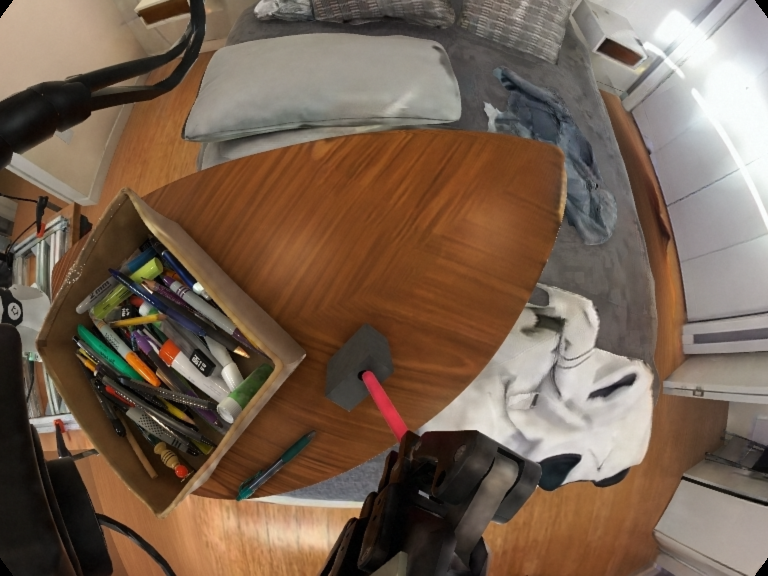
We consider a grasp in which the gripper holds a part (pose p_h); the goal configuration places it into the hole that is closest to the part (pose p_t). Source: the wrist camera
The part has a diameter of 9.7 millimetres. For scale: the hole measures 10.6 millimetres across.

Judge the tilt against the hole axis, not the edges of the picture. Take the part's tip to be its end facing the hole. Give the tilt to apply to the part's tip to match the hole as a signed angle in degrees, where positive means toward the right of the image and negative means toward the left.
+18°
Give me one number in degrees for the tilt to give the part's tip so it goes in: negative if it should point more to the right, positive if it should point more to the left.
-18°
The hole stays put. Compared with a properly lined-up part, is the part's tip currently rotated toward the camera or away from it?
The tip is rotated 6° toward the camera.
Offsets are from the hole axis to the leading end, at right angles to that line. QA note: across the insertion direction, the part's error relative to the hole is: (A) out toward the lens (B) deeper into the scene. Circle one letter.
A
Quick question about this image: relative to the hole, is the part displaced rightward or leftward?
It's displaced rightward.
